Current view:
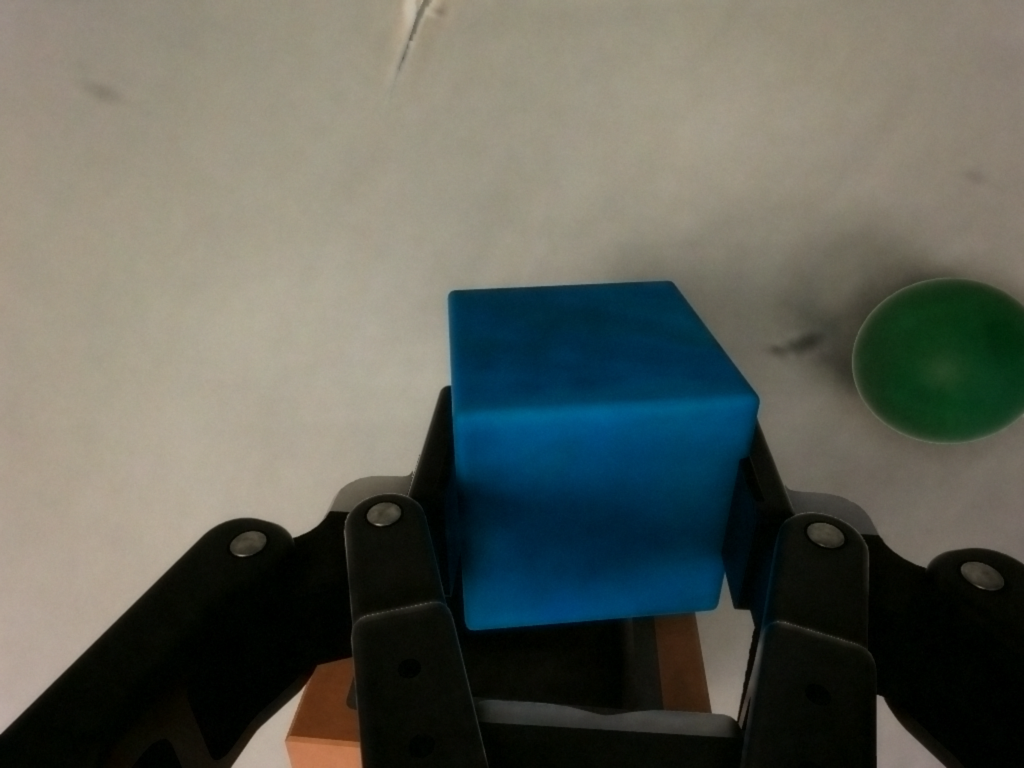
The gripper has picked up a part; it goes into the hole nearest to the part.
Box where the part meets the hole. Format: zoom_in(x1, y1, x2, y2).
zoom_in(260, 138, 890, 768)
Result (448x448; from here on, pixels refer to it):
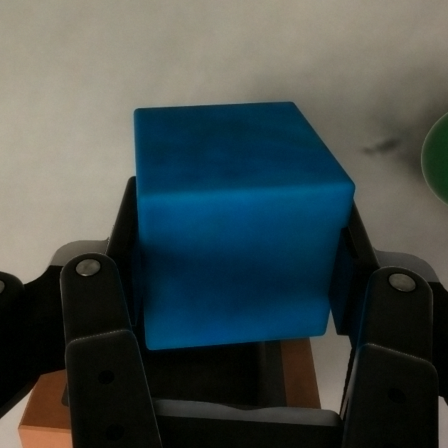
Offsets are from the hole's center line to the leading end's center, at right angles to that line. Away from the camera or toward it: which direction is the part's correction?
Toward the camera.
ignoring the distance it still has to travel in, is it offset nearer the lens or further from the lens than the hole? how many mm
further from the lens, 3.7 mm
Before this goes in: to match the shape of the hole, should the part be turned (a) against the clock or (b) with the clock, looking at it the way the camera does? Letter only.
b
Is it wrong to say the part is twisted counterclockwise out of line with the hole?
No
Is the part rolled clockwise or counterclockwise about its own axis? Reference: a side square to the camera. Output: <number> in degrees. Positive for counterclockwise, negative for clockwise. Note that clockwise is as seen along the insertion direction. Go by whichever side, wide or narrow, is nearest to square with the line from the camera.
12
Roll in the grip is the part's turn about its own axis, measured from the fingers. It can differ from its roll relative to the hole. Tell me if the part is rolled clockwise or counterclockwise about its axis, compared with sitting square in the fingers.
Counterclockwise
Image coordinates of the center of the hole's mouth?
(181, 325)
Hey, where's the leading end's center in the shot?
(222, 282)
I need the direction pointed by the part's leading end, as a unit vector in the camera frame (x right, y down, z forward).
[0.01, 0.86, 0.51]
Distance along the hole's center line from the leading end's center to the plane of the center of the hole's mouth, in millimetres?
16.6 mm
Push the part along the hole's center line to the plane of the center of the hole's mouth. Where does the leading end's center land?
(219, 319)
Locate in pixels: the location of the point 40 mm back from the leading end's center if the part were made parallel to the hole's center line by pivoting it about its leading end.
(230, 173)
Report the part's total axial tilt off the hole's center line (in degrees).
1 degree
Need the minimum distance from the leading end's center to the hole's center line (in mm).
12.9 mm
